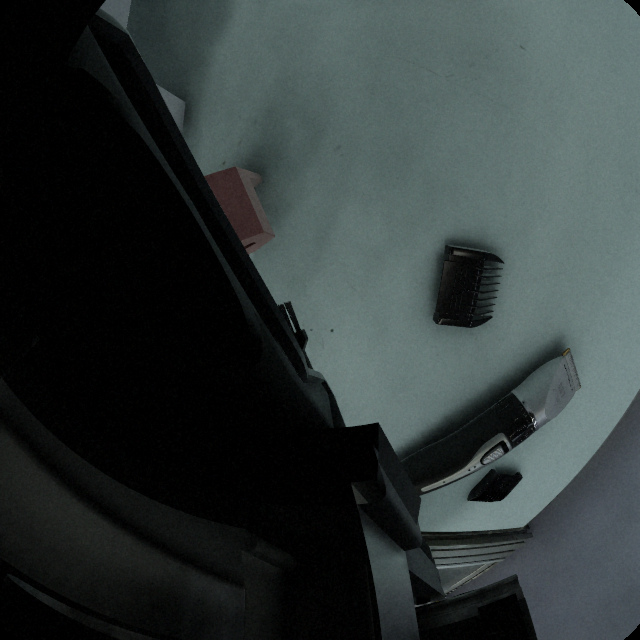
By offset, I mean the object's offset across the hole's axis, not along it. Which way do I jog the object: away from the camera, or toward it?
away
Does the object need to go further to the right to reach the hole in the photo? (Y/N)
N
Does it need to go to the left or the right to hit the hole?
left
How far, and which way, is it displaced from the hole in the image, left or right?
4 mm right
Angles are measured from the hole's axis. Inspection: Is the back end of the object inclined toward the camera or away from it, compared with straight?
The back end is inclined 5° toward the camera.
